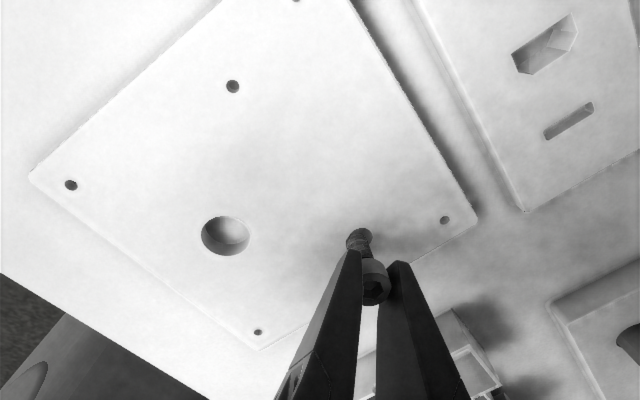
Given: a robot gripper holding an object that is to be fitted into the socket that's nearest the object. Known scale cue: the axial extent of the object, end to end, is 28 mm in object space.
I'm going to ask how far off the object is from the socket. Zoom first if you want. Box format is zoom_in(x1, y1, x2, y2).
zoom_in(300, 220, 400, 320)
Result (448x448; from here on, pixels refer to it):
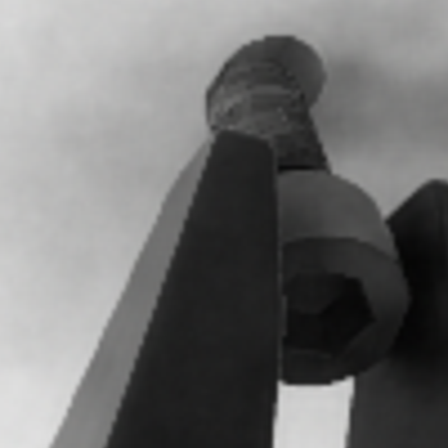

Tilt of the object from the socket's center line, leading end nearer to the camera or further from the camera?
further

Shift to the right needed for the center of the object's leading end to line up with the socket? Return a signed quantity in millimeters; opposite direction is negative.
+2.0

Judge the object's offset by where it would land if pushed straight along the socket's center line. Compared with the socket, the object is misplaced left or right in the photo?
Left

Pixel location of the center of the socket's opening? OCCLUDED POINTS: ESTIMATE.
(272, 82)

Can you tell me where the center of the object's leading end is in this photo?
(252, 99)

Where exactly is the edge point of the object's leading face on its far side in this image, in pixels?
(264, 139)

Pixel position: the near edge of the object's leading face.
(239, 58)

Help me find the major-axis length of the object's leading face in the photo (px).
99

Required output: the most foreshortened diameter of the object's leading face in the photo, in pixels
84

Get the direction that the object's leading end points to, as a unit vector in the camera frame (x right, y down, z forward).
[-0.07, -0.40, 0.91]

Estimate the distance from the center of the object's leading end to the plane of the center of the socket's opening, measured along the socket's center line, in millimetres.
1.5

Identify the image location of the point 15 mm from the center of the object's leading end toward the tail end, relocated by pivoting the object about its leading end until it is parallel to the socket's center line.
(287, 218)

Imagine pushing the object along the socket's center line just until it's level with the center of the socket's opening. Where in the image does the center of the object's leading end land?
(249, 88)

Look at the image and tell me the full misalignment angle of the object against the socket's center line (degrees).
6
